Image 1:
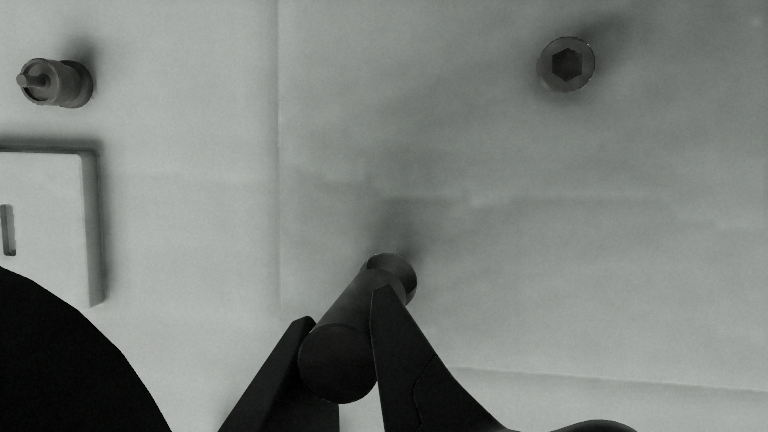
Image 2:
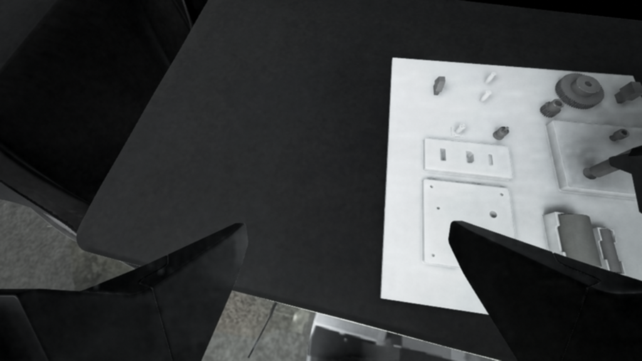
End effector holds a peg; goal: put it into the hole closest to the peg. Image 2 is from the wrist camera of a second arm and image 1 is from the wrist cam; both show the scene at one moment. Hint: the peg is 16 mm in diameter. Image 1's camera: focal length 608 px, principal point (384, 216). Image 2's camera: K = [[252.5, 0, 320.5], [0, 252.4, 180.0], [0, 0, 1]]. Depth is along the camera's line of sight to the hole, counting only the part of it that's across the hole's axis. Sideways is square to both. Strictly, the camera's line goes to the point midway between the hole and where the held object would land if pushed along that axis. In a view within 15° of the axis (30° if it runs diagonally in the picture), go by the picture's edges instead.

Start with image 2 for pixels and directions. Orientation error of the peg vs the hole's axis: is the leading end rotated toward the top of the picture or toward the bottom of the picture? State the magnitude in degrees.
down, 0.9°

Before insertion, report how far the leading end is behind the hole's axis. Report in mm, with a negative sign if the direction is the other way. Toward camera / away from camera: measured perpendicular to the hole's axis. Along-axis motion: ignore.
-2

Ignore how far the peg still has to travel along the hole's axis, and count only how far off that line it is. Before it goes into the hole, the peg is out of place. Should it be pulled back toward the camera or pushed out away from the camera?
Pushed out

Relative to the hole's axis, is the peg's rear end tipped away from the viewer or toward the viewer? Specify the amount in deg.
away, 1.1°
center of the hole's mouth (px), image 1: (387, 282)
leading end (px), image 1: (376, 297)
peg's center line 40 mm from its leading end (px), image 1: (347, 348)
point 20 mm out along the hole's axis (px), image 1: (375, 302)
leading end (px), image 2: (595, 171)
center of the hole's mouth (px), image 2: (589, 173)
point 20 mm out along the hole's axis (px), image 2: (605, 167)
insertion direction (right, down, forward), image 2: [0.03, 0.36, 0.93]
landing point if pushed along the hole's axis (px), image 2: (589, 174)
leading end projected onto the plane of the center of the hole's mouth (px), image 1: (382, 288)
